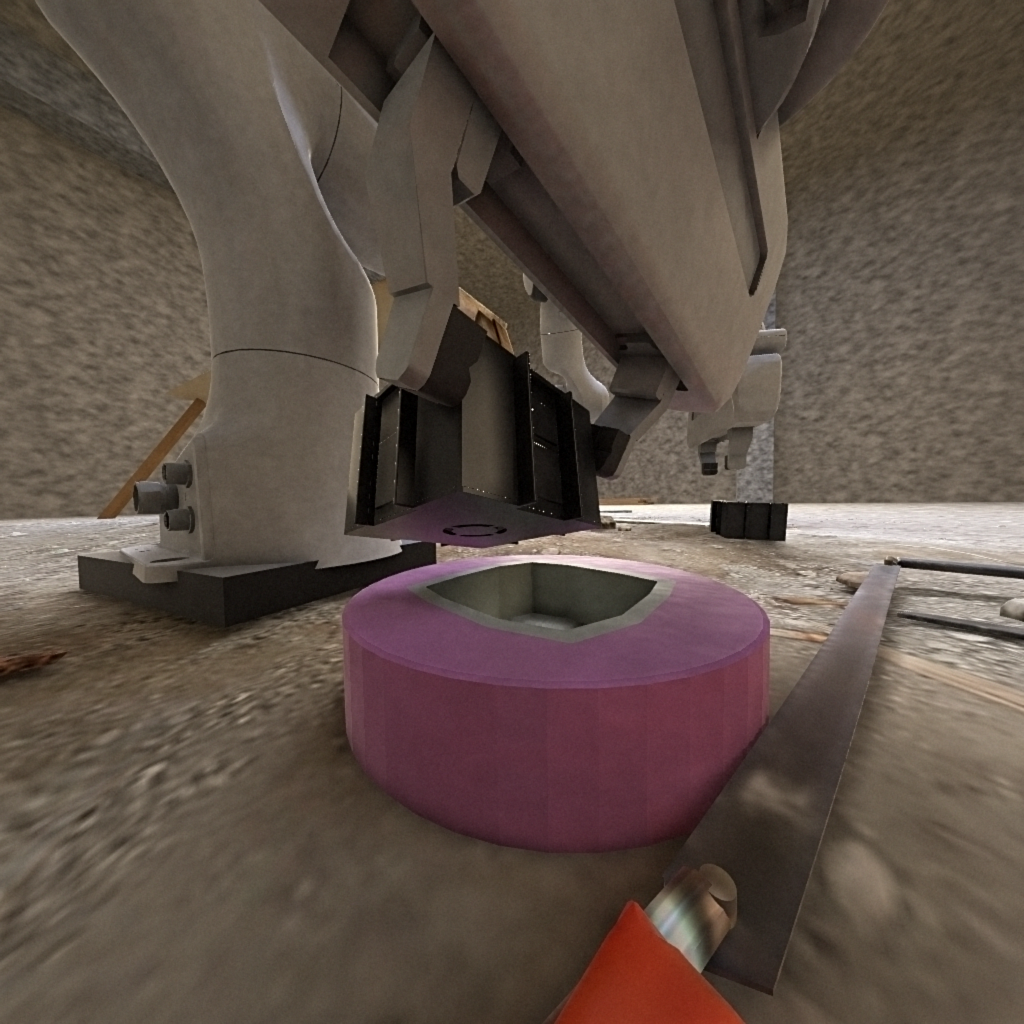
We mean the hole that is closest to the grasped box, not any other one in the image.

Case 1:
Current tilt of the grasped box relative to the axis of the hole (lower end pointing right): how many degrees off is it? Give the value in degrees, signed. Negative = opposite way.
1.1

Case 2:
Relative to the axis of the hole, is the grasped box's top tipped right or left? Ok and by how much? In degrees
1.1 degrees left

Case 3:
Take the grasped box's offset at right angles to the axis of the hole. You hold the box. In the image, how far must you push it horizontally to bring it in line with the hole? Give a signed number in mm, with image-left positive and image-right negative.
-24.6 mm

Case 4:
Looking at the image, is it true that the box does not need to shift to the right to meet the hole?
No

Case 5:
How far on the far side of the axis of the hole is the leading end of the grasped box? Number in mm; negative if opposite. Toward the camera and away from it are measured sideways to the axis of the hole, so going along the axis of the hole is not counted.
-13.1

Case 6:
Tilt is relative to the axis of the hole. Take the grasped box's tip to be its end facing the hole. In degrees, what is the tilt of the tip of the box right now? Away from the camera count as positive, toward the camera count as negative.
-16.1°

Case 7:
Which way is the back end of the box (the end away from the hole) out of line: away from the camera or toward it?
Away from the camera
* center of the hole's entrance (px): [542, 584]
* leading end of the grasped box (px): [475, 531]
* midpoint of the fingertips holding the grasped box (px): [525, 447]
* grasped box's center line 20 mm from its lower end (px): [474, 476]
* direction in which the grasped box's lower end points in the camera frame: [0.04, 0.97, -0.24]
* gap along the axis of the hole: 22.4 mm
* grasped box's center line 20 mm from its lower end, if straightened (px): [473, 473]
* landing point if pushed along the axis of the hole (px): [476, 594]
